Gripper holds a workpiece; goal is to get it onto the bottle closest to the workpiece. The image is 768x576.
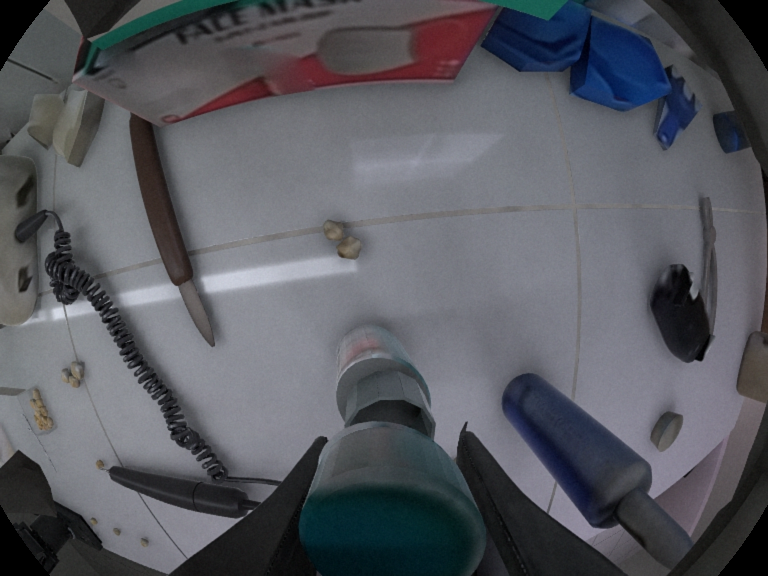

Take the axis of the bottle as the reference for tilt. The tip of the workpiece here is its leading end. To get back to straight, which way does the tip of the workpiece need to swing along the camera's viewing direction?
Toward the camera
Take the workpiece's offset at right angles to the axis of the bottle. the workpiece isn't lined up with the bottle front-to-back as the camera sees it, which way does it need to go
back, away from the camera
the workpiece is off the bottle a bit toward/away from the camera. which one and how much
toward, 1 mm
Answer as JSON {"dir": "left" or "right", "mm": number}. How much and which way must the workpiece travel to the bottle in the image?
{"dir": "right", "mm": 2}
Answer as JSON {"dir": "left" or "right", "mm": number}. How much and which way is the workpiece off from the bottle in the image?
{"dir": "left", "mm": 2}
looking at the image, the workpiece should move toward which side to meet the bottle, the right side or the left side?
the right side
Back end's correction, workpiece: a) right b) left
a
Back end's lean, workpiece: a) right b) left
b
